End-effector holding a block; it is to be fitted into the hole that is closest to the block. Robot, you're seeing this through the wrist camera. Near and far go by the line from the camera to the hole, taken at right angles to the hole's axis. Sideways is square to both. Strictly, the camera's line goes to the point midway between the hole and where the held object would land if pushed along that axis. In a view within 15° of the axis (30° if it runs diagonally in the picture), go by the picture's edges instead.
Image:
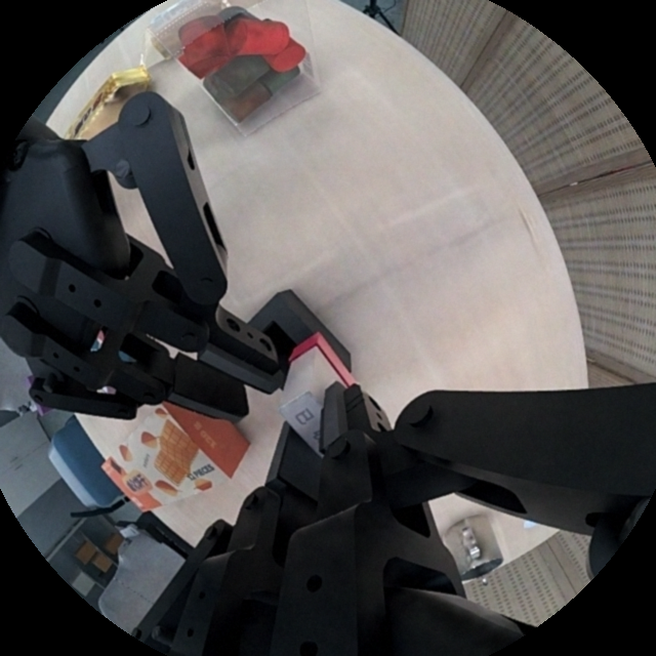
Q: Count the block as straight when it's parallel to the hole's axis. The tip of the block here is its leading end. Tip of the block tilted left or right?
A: Left
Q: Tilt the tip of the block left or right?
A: Right
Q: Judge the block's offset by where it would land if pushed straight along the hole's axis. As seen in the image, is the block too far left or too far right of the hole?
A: Too far right
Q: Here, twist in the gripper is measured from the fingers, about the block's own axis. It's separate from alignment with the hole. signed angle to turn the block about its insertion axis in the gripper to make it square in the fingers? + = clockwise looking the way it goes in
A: -7.2°
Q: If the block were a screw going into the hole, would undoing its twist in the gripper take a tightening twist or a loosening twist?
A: It would take a loosening twist of 7.2 degrees.
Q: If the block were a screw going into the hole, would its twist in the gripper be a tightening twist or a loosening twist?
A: It would be a tightening twist of 7.2 degrees.
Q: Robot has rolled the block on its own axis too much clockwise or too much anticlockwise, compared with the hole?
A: clockwise
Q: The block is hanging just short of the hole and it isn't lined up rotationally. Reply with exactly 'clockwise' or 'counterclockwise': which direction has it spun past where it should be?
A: clockwise
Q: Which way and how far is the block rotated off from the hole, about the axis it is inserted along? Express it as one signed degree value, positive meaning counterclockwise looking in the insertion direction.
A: -7.5°
